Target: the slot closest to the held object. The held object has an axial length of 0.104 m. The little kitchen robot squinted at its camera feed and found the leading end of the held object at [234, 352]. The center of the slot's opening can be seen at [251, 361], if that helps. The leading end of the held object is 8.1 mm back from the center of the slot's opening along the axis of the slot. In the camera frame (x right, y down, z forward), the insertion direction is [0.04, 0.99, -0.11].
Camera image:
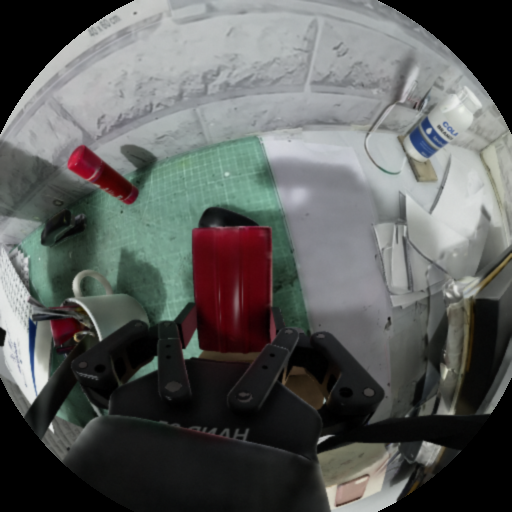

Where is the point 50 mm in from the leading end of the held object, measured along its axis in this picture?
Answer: [232, 296]

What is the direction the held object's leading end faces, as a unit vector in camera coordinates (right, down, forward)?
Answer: [0.01, 1.00, 0.05]

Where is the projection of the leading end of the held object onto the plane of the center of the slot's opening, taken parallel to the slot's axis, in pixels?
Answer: [235, 360]

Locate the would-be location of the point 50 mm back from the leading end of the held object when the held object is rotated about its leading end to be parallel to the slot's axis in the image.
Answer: [231, 295]

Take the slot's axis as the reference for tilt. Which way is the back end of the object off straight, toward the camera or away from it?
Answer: Toward the camera, by 9.3°.

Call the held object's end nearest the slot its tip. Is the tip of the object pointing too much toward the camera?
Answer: No
